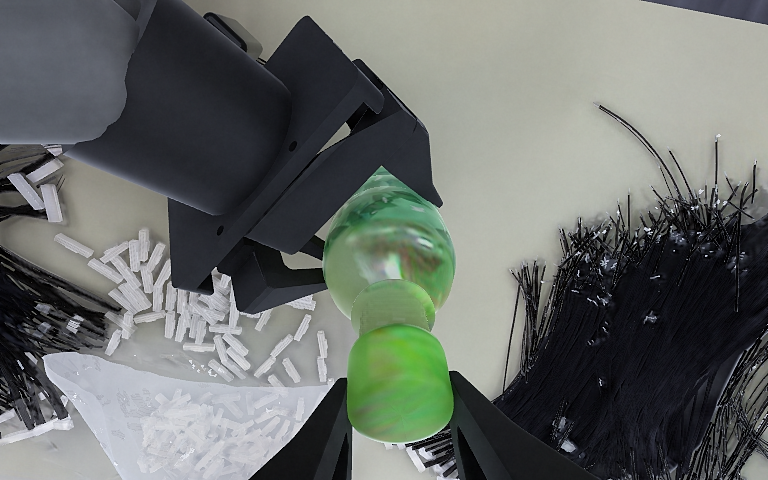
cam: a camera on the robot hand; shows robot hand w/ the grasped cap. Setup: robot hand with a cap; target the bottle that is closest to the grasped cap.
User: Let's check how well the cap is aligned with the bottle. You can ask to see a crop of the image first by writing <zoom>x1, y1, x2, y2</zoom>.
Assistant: <zoom>310, 290, 470, 450</zoom>
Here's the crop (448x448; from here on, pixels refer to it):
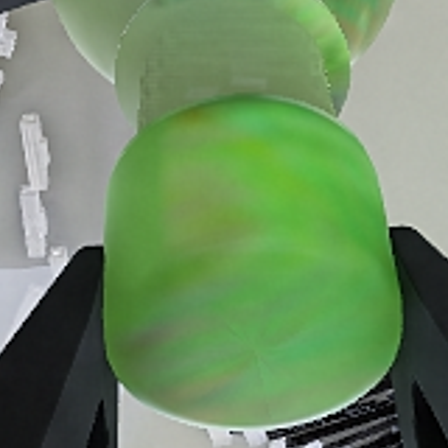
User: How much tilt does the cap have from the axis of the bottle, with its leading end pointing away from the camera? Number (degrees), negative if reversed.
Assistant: -7.5
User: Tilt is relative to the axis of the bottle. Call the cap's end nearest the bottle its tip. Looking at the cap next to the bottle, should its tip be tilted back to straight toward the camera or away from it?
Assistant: Its tip should be tilted back away from the camera.
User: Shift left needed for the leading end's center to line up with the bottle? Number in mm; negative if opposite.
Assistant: 0.0
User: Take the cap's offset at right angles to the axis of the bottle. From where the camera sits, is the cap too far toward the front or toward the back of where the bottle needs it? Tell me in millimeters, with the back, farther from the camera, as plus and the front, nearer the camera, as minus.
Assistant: -0.7 mm
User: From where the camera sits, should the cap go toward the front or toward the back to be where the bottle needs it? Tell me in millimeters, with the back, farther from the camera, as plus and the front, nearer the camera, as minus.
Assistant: +0.7 mm
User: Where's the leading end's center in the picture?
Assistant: (241, 192)
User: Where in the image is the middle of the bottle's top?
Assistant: (239, 163)
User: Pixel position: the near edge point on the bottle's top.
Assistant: (234, 76)
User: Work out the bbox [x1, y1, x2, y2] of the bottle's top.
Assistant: [135, 76, 343, 243]
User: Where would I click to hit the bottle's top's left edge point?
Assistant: (134, 169)
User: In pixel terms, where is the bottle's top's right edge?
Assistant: (344, 157)
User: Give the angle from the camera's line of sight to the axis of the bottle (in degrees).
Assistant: 39.6
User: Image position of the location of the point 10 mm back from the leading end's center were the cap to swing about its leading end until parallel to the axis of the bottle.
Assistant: (245, 259)
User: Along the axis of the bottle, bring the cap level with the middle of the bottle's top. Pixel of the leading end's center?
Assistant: (239, 158)
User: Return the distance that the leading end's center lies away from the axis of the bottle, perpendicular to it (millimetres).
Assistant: 0.7
